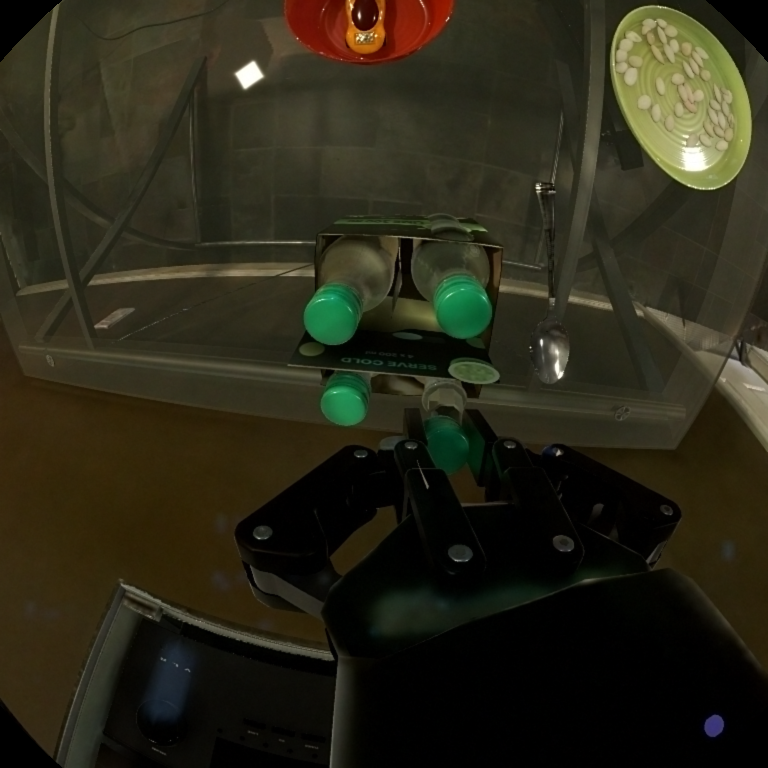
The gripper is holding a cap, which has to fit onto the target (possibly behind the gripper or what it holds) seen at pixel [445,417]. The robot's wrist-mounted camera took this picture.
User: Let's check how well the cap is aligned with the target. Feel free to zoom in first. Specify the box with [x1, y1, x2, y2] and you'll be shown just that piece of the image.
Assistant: [370, 380, 480, 490]
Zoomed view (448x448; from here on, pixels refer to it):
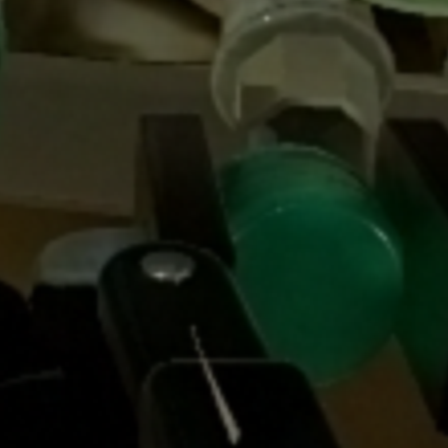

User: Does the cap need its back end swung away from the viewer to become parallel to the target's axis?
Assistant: Yes

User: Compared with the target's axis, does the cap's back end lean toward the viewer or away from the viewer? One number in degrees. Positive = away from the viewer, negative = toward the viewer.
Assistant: -21

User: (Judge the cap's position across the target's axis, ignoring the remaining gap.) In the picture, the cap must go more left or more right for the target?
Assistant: More right

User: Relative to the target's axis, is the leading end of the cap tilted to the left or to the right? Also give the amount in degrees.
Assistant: Left, 9°

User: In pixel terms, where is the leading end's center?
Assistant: [279, 239]

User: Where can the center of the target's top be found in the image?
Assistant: [308, 154]

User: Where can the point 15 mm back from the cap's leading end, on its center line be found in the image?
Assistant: [300, 290]

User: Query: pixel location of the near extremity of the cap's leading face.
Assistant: [266, 143]

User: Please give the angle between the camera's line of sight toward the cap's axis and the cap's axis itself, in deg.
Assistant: 25°

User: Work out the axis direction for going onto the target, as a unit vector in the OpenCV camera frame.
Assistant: [0.09, -0.58, 0.81]

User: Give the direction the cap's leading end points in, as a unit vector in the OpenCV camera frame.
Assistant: [-0.02, -0.24, 0.97]

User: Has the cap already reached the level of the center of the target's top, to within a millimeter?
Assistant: No

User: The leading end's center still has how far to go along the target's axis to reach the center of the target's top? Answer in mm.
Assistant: 15.7 mm

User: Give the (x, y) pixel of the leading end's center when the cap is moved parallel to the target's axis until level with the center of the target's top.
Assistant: [274, 155]
